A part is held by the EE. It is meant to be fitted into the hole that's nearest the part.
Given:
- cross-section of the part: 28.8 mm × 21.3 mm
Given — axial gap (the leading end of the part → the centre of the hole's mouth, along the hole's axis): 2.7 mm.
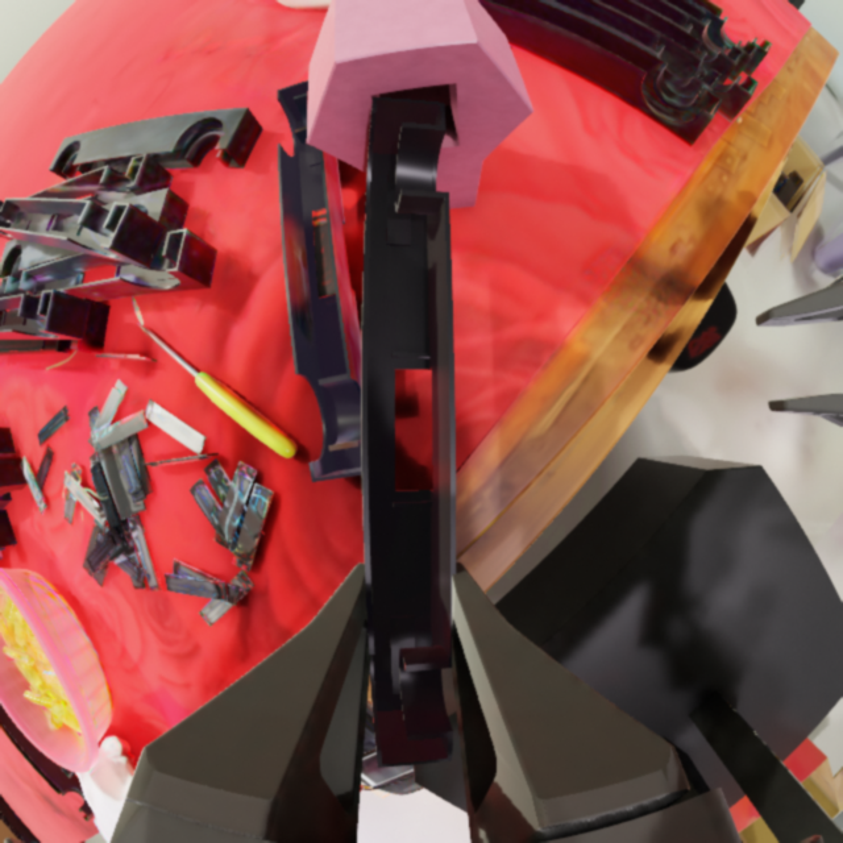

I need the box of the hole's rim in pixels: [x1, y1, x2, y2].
[370, 83, 459, 155]

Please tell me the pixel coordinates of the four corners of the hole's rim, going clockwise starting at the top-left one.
(370, 95), (456, 83), (459, 146), (389, 155)

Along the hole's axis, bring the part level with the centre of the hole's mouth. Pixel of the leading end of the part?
(402, 123)

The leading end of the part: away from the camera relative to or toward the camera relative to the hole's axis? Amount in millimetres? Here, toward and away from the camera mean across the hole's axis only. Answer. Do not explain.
Toward, 0.6 mm

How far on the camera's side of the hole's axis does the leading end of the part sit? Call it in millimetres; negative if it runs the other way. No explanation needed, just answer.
0.6

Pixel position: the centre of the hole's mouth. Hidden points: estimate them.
(419, 121)

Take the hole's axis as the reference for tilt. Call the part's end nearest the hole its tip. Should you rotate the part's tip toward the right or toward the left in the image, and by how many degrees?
Toward the left, 6°

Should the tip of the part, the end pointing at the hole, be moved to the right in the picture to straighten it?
No

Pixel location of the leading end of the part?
(403, 128)

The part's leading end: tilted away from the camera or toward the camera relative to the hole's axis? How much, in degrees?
Away, 1 degree

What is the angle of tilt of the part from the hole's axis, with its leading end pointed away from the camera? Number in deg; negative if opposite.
1

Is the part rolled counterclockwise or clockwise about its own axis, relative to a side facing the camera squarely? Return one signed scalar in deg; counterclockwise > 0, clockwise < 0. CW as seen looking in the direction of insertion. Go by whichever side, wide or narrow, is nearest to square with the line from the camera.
-6

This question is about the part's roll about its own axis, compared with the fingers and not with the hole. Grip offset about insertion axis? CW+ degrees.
+8°

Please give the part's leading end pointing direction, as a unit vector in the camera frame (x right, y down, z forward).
[-0.01, -1.00, 0.03]

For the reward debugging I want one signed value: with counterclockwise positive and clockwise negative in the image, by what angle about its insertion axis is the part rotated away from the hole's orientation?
-14°

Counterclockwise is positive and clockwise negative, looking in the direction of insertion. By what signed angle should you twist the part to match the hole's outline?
+14°

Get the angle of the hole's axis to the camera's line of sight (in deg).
48 degrees
